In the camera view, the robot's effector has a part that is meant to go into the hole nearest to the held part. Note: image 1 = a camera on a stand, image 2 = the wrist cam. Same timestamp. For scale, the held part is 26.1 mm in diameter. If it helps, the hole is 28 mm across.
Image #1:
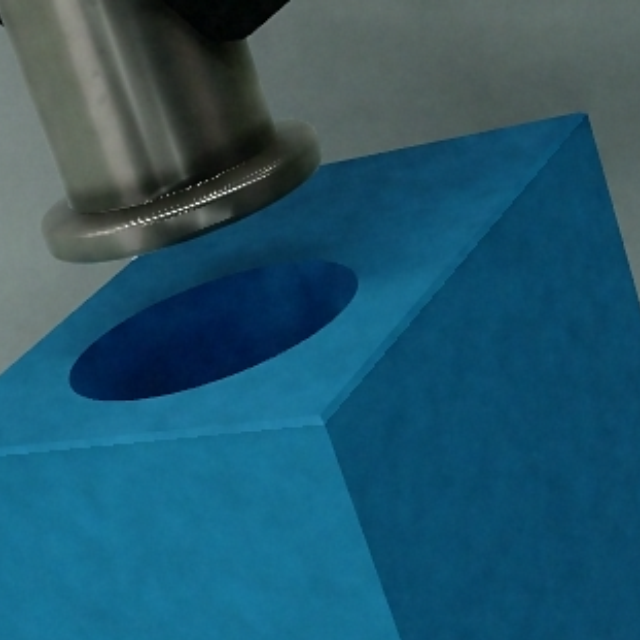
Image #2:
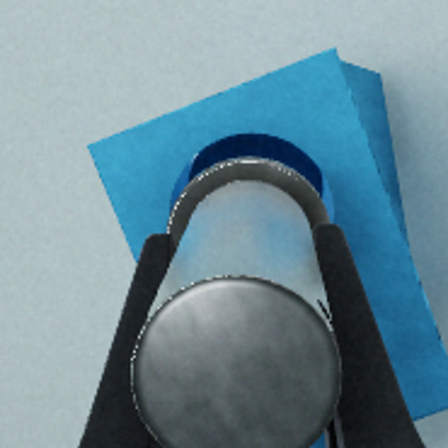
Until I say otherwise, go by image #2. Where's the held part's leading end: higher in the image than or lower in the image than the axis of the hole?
Lower

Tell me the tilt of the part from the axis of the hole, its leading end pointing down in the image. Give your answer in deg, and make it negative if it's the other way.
-1
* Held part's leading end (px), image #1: (185, 206)
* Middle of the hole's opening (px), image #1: (210, 327)
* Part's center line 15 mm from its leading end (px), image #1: (130, 47)
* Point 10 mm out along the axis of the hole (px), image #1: (174, 228)
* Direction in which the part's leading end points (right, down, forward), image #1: [0.35, 0.88, 0.32]
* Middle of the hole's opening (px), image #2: (251, 216)
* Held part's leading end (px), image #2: (249, 238)
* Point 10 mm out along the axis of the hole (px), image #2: (250, 225)
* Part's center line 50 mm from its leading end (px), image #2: (240, 332)
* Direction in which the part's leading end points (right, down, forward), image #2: [0.01, -0.21, 0.98]
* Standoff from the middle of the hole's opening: 1.13 cm
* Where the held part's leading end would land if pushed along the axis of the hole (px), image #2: (251, 227)
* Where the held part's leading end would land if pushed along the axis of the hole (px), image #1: (226, 318)
